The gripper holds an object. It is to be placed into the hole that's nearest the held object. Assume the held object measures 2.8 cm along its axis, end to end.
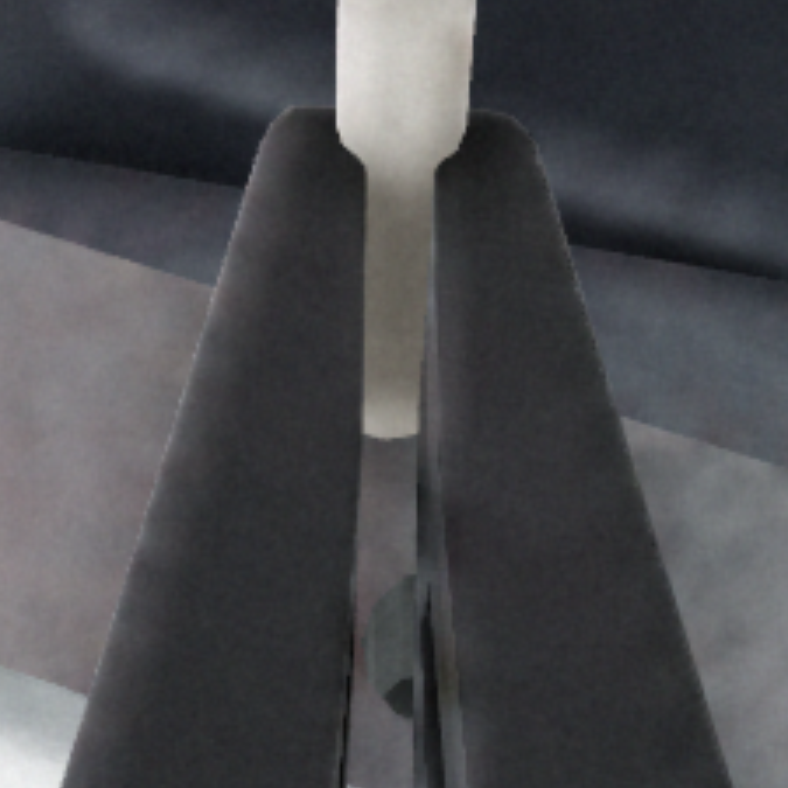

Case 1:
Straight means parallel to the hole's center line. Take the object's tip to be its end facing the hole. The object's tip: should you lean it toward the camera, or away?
away
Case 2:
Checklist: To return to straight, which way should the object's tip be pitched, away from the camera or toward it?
The tip should be pitched 8° away from the camera.
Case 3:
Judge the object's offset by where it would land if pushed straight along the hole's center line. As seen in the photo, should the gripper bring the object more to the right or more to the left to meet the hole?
It should bring it more to the right.
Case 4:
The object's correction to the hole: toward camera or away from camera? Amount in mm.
Toward camera, 3.5 mm.
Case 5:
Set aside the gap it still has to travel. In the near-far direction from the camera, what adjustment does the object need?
Move it nearer the camera.
